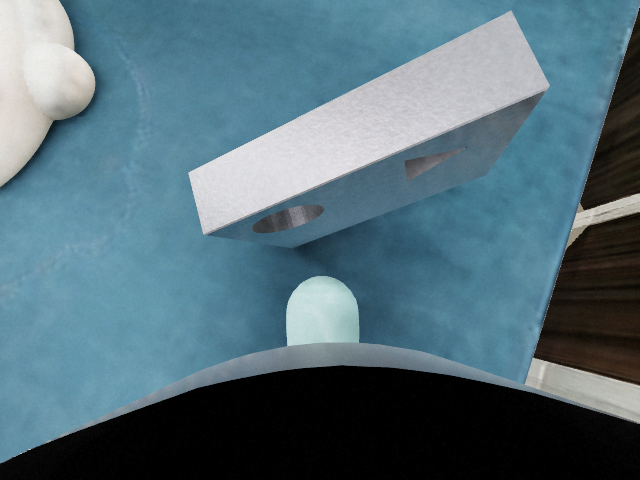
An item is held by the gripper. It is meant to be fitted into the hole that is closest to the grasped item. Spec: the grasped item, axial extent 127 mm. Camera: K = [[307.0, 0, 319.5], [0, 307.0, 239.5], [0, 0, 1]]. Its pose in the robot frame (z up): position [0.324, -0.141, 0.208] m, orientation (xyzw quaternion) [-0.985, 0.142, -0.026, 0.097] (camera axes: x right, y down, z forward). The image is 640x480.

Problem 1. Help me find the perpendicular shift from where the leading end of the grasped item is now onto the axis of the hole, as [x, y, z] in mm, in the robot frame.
[-6.8, -0.1, 2.0]

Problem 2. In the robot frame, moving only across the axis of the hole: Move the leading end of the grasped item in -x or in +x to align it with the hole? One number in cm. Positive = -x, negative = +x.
0.68

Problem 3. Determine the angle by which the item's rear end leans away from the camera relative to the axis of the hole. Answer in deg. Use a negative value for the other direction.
7

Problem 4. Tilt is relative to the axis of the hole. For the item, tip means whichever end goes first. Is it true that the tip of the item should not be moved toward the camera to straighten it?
Yes

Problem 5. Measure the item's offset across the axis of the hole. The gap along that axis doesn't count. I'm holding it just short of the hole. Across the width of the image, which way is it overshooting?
To the right.

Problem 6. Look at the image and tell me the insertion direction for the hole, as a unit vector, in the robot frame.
[-0.01, 1.00, 0.00]

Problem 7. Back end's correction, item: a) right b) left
a

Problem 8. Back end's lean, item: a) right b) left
b

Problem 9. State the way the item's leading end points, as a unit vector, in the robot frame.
[0.26, 0.96, 0.12]
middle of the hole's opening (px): x=288, y=219
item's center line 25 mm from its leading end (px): x=322, y=332
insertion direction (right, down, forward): [-0.30, -0.94, 0.18]
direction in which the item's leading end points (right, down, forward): [-0.02, -1.00, 0.08]
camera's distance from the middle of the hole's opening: 14.2 cm

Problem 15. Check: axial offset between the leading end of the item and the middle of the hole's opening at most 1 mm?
no
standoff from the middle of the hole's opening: 2.87 cm
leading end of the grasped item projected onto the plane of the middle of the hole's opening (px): x=303, y=216
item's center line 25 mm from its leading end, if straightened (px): x=338, y=330
